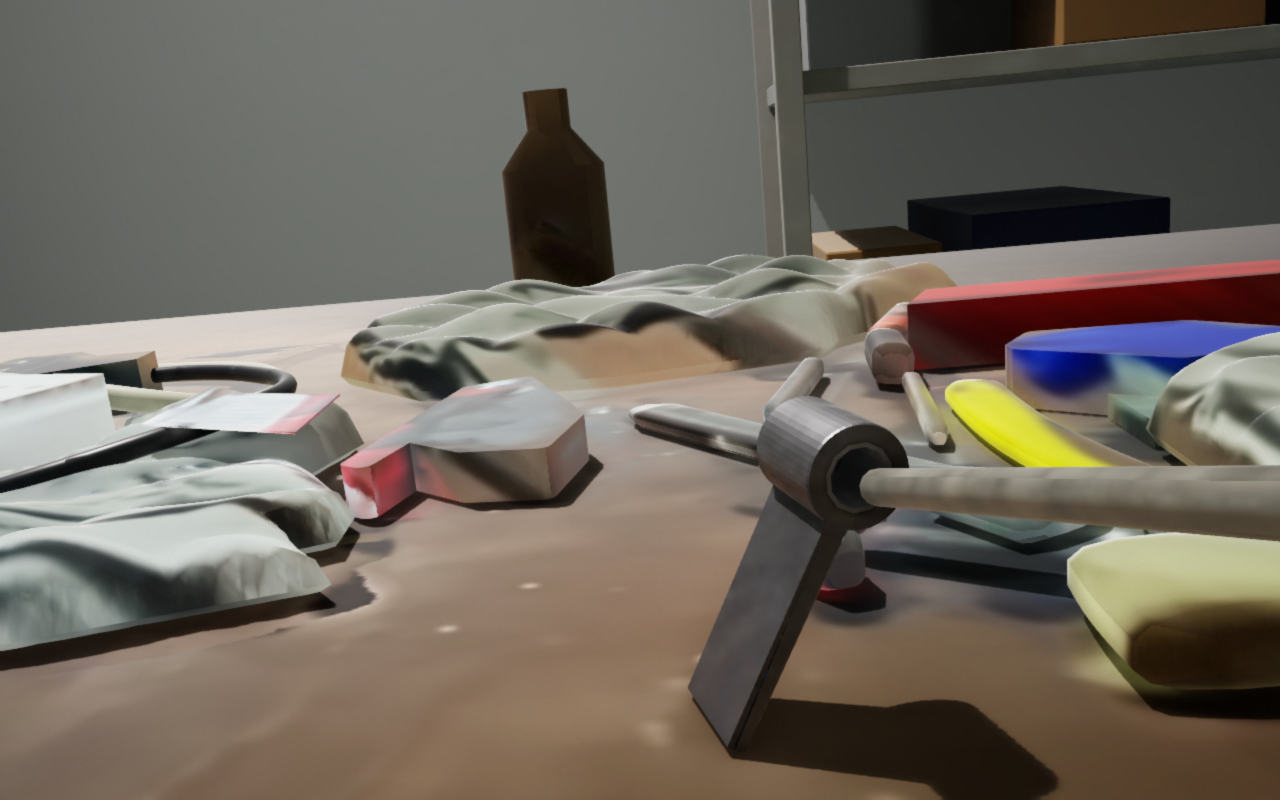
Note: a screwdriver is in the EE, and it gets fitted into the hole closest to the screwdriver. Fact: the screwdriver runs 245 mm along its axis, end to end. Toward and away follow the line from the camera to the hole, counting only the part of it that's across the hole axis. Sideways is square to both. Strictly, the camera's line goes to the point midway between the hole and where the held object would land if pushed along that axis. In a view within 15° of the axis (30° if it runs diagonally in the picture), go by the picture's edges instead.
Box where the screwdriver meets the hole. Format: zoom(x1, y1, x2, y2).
zoom(780, 420, 1010, 650)
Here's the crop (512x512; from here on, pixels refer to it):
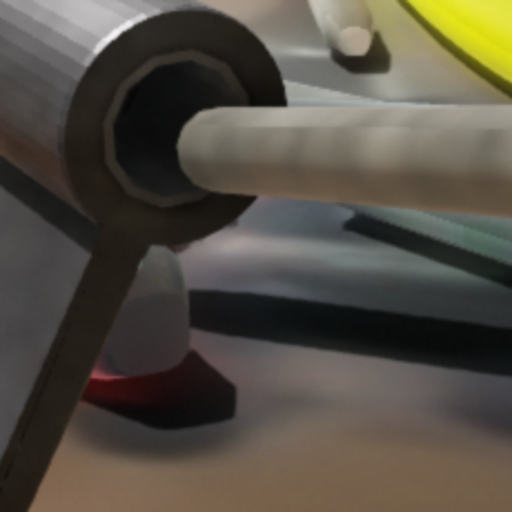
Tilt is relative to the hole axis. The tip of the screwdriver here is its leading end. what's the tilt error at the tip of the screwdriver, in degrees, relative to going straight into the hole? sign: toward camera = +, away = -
-13.6°
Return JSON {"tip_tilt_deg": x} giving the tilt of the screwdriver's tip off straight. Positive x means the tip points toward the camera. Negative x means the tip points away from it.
{"tip_tilt_deg": -13.6}
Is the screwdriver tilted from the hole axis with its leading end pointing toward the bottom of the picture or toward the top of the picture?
Down
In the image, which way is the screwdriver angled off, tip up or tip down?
Tip down
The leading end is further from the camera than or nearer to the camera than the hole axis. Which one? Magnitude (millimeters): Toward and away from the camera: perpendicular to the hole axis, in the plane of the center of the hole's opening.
0.3 mm further
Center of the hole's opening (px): (177, 129)
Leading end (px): (216, 149)
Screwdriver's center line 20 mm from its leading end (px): (354, 155)
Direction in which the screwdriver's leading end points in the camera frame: [-0.15, 0.07, 0.99]
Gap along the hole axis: 4.7 mm
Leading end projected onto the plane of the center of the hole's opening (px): (181, 129)
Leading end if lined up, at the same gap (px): (212, 149)
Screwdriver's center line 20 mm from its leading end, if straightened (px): (392, 252)
